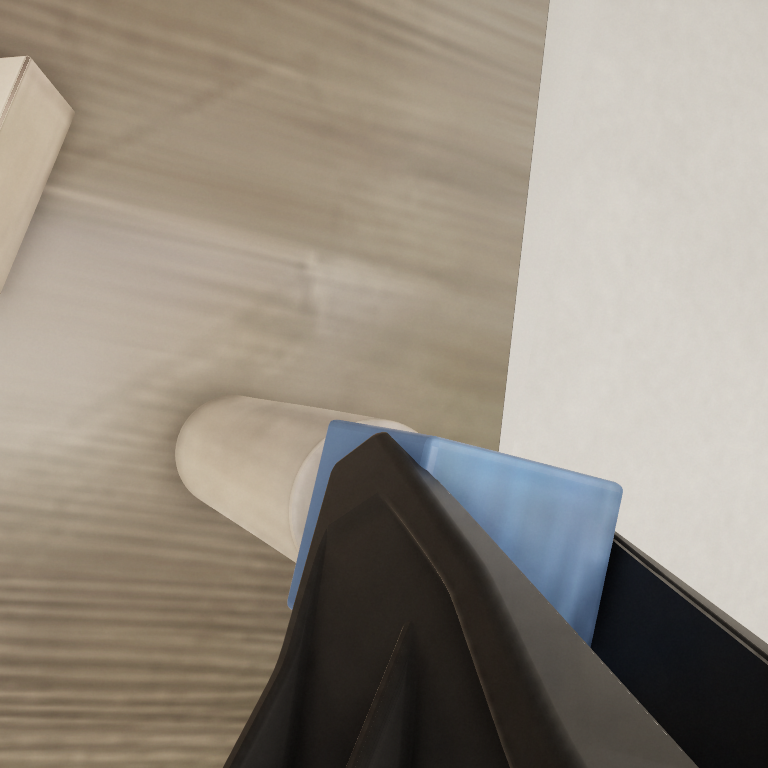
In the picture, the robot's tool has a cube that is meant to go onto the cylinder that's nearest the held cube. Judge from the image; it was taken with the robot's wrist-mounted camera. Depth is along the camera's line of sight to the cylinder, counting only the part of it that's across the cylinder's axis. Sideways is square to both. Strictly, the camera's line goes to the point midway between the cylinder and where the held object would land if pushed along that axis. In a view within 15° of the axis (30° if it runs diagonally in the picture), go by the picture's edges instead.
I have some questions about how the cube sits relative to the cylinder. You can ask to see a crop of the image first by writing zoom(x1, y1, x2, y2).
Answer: zoom(180, 220, 620, 660)
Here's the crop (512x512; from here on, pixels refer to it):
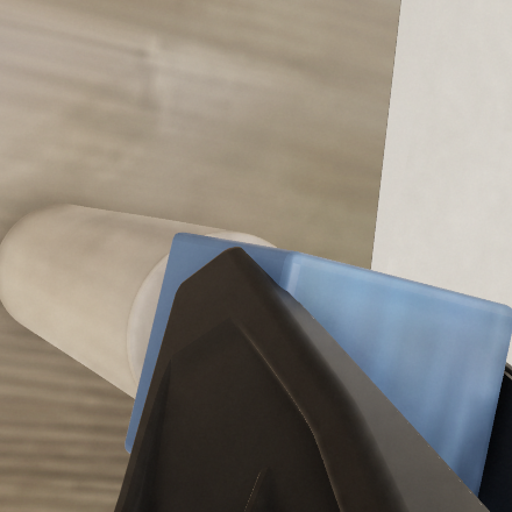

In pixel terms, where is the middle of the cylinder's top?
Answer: (225, 332)

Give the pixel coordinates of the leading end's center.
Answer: (252, 359)

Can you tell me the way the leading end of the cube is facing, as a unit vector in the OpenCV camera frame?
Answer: [-0.45, -0.03, 0.89]

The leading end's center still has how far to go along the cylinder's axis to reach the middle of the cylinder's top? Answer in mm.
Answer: 17.6 mm

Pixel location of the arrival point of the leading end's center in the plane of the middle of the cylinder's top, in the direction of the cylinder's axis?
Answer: (197, 336)

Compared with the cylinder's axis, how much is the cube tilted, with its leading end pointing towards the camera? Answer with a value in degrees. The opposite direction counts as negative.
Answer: 1

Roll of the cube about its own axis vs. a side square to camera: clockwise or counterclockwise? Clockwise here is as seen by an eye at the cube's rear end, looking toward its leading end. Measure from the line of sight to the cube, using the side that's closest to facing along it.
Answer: Counterclockwise

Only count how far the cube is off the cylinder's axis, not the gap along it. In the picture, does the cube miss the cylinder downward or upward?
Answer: It misses downward in the picture.

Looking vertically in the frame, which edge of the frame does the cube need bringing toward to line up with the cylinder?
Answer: The top edge

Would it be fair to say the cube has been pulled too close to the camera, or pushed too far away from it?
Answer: pulled

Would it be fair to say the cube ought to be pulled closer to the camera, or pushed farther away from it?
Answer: pushed
